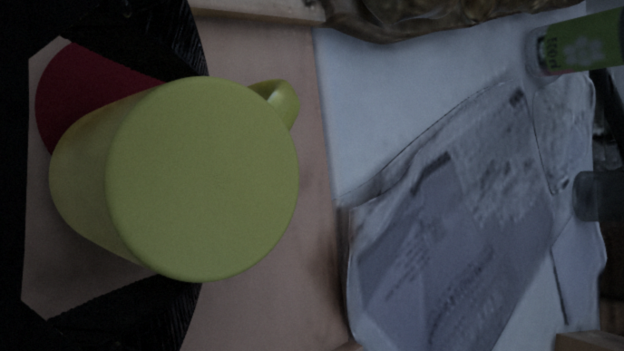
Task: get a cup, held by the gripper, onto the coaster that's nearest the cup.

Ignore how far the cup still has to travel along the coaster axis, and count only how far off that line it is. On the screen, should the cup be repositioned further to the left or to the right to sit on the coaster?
It should be repositioned further to the right.
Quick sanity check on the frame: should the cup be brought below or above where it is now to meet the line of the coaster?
Above
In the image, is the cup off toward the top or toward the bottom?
Bottom
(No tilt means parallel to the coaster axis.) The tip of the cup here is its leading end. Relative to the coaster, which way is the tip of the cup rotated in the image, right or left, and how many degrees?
Left, 3 degrees
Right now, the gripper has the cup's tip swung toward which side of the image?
Left
